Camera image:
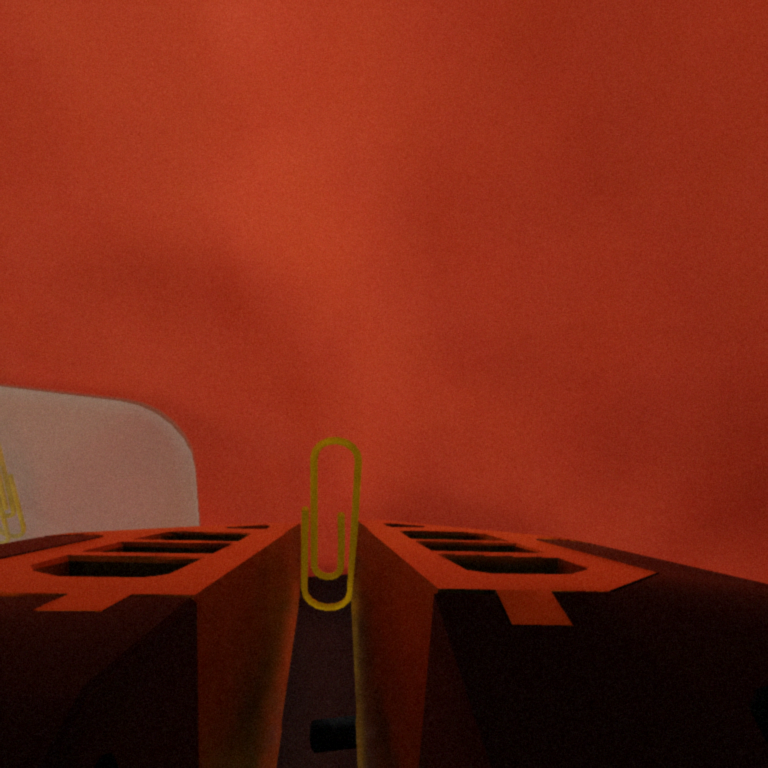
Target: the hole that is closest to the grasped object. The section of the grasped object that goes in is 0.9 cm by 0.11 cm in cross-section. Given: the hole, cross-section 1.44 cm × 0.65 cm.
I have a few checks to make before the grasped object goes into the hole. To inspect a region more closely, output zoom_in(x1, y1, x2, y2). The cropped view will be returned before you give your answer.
zoom_in(100, 328, 540, 768)
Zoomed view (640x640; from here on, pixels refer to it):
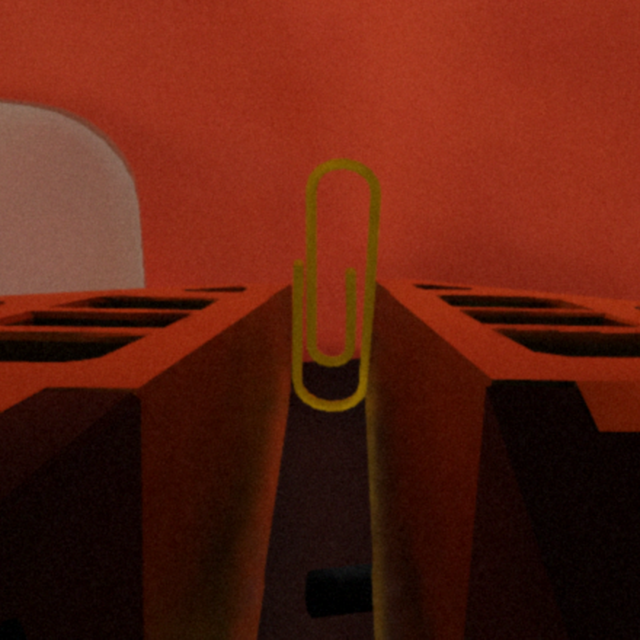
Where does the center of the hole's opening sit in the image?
[357, 588]
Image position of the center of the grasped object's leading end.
[329, 409]
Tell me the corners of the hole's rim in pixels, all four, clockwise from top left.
[303, 570], [405, 559], [412, 606], [305, 619]
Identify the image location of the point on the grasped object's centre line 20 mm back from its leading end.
[332, 276]
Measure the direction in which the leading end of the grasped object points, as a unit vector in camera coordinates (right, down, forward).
[-0.06, 0.90, 0.44]
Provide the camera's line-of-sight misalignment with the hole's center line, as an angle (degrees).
31
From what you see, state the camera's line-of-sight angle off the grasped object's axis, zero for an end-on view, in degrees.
42
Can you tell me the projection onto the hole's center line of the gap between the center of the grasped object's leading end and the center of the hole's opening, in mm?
34
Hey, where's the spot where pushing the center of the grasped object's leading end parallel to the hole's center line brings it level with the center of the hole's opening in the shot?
[322, 585]
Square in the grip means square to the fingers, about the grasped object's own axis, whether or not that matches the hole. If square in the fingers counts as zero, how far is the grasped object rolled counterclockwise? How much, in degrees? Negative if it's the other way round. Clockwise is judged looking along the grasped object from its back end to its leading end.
-5
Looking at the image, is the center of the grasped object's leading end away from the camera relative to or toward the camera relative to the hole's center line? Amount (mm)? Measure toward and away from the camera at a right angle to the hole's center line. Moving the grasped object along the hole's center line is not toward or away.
0 mm
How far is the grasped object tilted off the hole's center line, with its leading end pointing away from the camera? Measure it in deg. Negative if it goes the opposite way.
-1
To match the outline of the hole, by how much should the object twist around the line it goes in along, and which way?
Anticlockwise, 11°.
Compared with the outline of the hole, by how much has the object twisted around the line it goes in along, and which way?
Clockwise, 11°.
